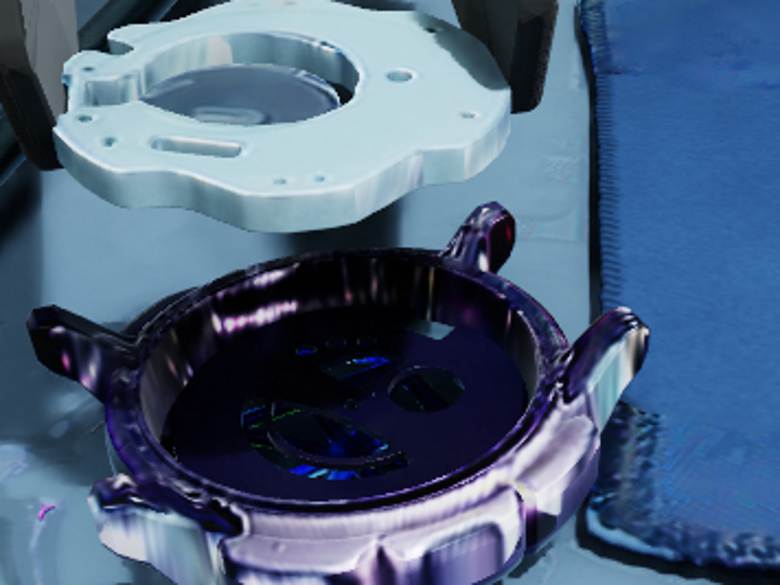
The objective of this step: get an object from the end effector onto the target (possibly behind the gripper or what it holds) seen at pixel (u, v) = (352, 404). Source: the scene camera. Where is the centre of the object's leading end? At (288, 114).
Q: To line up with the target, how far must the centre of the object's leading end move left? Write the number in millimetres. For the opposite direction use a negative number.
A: -2.8
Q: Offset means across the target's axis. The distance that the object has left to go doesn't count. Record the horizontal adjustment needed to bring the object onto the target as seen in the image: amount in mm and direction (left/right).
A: 2.8 mm right
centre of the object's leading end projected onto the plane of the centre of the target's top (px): (325, 399)
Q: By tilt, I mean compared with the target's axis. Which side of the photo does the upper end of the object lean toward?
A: The right.
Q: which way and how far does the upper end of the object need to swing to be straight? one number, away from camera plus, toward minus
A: +2°
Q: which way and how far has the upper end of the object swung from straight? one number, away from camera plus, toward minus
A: -2°
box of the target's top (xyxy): [170, 306, 529, 529]
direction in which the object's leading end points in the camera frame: [-0.03, 0.75, 0.66]
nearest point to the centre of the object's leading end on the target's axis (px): (320, 118)
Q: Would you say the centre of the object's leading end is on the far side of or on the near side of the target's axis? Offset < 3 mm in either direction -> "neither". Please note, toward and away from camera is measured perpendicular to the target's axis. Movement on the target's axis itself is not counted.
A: neither
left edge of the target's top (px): (169, 425)
